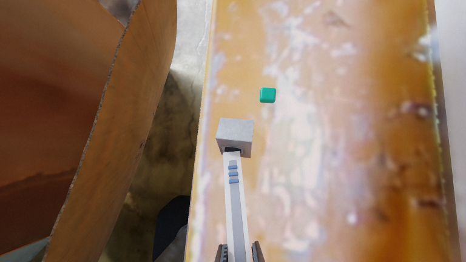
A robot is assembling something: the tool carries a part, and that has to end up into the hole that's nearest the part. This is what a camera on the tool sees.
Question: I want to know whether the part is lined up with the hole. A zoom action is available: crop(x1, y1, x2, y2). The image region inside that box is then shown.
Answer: crop(160, 120, 260, 220)
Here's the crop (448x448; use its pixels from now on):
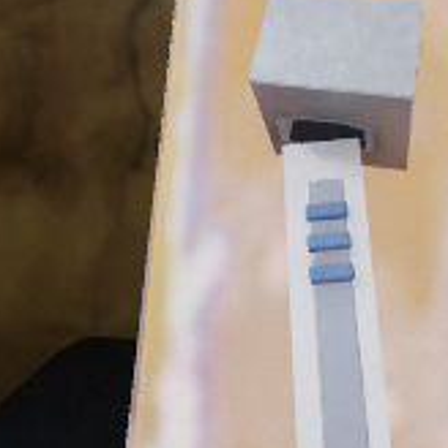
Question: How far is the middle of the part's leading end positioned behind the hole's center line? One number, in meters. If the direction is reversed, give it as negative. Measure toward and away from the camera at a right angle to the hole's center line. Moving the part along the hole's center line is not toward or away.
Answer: -0.0019
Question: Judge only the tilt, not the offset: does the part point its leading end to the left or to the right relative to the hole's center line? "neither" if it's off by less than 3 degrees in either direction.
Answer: Left
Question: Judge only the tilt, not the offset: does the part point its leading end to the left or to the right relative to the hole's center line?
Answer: Left
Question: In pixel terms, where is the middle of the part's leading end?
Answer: x=322, y=149
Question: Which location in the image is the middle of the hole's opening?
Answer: x=325, y=135
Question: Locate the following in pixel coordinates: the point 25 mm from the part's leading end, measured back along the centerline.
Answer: x=330, y=248
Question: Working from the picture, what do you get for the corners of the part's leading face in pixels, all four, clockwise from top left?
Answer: x=282, y=145, x=358, y=137, x=359, y=153, x=287, y=161
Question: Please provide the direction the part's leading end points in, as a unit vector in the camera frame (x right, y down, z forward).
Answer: [-0.08, -0.84, 0.54]
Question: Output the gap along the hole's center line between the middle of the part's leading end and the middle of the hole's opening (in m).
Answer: 0.0050
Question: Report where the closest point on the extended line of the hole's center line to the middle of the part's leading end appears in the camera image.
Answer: x=322, y=152
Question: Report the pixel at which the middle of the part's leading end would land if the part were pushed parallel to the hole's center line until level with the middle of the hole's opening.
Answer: x=325, y=132
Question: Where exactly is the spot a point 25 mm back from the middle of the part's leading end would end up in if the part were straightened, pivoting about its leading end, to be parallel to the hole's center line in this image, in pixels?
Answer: x=304, y=247
